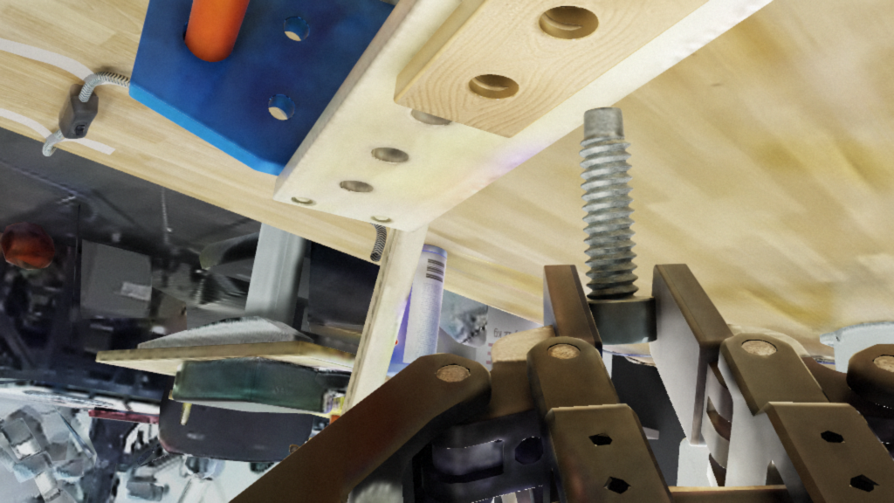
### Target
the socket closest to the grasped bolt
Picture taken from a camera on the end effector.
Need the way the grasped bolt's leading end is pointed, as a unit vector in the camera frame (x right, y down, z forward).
[-0.05, -1.00, 0.02]
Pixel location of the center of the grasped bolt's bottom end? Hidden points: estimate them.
[602, 109]
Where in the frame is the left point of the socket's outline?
[538, 23]
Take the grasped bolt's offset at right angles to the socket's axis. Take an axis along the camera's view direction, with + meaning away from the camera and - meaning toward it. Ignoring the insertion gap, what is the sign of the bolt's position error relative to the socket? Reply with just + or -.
+
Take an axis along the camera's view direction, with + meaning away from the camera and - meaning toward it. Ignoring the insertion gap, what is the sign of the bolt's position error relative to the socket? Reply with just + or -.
+
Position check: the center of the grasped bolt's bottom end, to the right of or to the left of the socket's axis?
right
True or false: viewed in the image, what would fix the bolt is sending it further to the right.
False
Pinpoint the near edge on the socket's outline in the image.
[568, 6]
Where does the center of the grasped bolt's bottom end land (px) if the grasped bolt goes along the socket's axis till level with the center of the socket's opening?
[607, 27]
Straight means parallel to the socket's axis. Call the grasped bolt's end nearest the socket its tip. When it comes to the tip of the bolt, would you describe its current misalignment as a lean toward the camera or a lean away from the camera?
Toward
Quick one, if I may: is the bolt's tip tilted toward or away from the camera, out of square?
Toward
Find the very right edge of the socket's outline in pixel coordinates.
[598, 24]
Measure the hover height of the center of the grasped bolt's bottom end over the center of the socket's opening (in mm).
20.8 mm
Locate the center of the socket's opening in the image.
[568, 24]
